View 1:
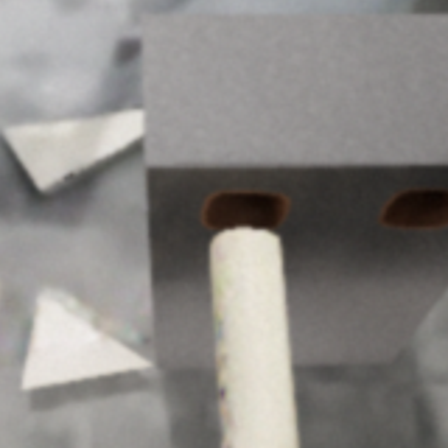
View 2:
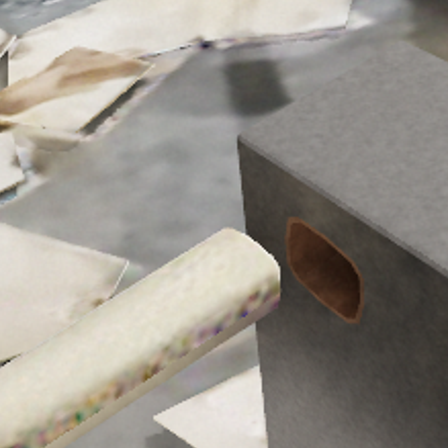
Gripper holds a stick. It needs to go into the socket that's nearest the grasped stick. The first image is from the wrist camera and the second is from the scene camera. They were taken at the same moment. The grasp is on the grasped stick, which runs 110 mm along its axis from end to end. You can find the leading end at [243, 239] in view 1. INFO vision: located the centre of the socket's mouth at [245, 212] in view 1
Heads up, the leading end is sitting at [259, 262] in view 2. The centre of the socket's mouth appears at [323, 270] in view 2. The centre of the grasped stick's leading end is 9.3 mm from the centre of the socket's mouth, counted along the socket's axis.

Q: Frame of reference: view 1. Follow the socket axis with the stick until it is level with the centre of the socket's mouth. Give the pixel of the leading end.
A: [240, 189]

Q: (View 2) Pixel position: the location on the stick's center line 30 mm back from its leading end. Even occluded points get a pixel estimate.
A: [65, 386]

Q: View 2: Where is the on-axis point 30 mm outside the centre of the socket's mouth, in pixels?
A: [141, 386]

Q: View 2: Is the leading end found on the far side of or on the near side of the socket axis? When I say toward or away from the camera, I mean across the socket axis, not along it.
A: near side

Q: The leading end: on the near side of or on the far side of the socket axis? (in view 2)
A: near side

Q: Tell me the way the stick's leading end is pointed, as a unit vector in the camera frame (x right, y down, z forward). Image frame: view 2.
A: [0.81, -0.53, 0.25]

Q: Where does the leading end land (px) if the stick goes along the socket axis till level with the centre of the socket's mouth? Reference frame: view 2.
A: [315, 227]

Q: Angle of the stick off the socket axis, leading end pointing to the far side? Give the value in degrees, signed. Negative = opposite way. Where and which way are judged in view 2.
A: 0

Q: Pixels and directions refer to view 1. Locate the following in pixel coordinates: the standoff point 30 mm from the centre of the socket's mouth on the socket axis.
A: [255, 372]

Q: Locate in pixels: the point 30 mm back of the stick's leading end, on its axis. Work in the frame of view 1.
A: [256, 413]
